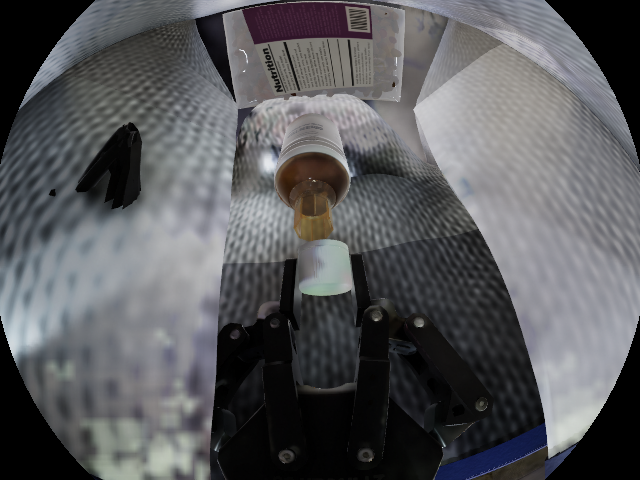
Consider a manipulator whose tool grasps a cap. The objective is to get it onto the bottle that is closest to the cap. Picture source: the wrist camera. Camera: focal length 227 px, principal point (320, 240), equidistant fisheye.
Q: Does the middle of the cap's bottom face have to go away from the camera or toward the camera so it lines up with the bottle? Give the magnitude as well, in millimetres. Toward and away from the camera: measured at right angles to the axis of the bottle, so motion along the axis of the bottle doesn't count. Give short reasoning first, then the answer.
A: Leading end at (322, 250), bottle at (313, 228)
Gap along the axis ≈ 16.9 mm
Pushed straight on, it lands at (322, 230)
Its miss has a component of 1.8 px away from the camera
Scale that way ≈ 1.11 px/mm
Offset = 1.8 / 1.11 = 1.6 mm
Answer: 1.6 mm toward
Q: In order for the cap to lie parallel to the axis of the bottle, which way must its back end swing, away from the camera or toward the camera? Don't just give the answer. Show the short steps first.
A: If it were straight, the cap would be seen about 49° from end-on
It's seen about 67° from end-on
Its back end leans 67 - 49 = 18° away from the camera, so its leading end points toward the camera
Answer: Toward
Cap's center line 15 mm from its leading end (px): (323, 274)
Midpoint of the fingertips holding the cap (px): (324, 265)
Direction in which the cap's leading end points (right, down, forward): [-0.03, -0.90, 0.43]
